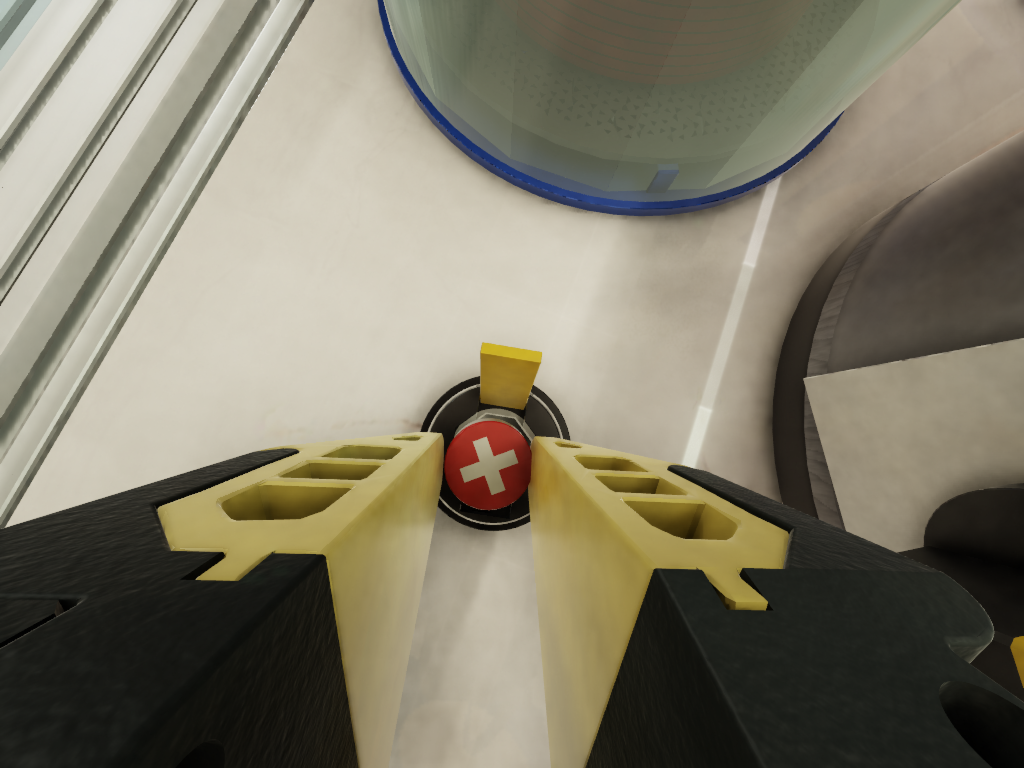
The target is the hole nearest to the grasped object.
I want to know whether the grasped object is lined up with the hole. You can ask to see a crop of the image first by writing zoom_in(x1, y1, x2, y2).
zoom_in(410, 370, 610, 570)
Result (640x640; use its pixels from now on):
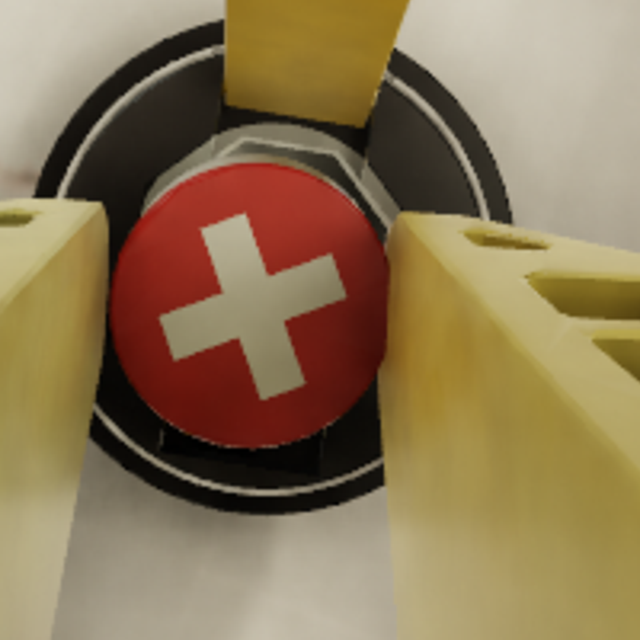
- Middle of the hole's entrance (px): (268, 283)
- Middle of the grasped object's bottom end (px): (252, 284)
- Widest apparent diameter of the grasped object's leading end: 265 px
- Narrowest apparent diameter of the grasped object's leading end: 259 px
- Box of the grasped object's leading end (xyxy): [120, 153, 383, 416]

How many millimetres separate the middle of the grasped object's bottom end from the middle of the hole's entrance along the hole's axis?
Can't tell exactly from nearly end-on: roughly 10 to 22 mm. A side view would help.
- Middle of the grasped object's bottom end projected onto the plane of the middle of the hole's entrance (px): (255, 275)
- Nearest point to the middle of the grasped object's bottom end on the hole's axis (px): (267, 293)

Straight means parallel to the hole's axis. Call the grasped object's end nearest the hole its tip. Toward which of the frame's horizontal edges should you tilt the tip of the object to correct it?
Toward the bottom edge

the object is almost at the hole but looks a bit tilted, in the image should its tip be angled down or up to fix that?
its tip should be angled down.

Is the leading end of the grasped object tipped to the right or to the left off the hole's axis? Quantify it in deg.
Left, 2°
